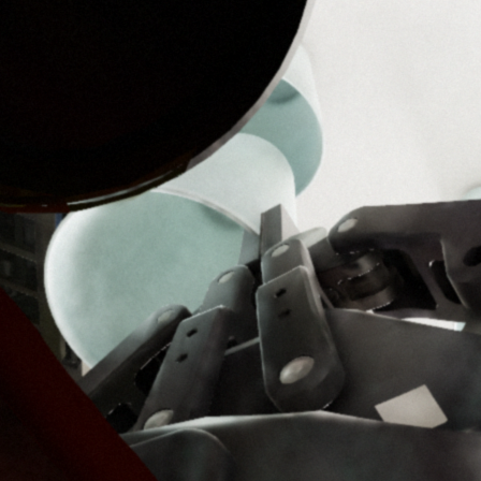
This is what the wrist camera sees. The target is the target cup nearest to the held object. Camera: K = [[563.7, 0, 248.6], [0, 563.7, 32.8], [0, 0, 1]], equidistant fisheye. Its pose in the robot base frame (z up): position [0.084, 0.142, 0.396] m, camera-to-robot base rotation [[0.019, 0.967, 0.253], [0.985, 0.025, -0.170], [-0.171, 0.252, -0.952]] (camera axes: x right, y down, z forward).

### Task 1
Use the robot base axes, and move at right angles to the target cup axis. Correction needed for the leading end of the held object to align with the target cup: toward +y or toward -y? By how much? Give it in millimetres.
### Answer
-y, 1.6 mm
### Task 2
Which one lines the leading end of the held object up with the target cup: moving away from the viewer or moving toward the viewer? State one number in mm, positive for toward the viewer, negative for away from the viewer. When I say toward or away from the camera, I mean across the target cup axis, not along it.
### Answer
18.3
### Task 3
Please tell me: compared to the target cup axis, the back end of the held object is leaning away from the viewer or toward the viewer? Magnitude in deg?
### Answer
toward, 9°
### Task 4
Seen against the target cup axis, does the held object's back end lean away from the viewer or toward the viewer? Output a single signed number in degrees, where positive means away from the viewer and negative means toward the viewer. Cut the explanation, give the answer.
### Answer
-9
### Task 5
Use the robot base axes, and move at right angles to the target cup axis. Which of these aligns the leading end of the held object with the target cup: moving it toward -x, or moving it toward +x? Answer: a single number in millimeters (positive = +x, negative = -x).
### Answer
-20.0
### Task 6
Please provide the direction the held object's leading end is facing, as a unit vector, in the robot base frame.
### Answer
[0.17, 0.01, -0.98]
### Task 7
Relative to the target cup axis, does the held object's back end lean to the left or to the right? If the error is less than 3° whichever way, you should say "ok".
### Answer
left
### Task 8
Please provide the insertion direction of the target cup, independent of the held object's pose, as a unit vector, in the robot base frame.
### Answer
[0.00, 0.00, -1.00]
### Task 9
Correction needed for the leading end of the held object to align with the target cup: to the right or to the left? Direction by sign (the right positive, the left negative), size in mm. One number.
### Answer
-8.4
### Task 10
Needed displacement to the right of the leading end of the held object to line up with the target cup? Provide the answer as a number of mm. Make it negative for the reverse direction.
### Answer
-8.4
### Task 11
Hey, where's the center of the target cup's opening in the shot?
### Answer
(241, 142)
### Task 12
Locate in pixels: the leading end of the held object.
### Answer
(242, 182)
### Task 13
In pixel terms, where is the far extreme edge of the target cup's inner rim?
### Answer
(217, 204)
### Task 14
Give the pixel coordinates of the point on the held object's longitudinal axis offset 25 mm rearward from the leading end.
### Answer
(232, 199)
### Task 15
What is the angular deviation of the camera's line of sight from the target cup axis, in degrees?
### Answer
28°
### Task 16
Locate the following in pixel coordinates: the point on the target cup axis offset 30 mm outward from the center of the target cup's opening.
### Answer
(230, 169)
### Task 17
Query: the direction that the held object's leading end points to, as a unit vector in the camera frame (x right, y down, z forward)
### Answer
[0.18, -0.08, 0.98]
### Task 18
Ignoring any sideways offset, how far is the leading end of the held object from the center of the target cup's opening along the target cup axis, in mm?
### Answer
8.0 mm
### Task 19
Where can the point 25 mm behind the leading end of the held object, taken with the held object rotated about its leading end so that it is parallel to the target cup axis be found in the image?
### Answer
(233, 207)
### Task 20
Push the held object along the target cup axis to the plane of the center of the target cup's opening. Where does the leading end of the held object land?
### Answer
(245, 175)
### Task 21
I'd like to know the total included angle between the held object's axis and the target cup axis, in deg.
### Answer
10°
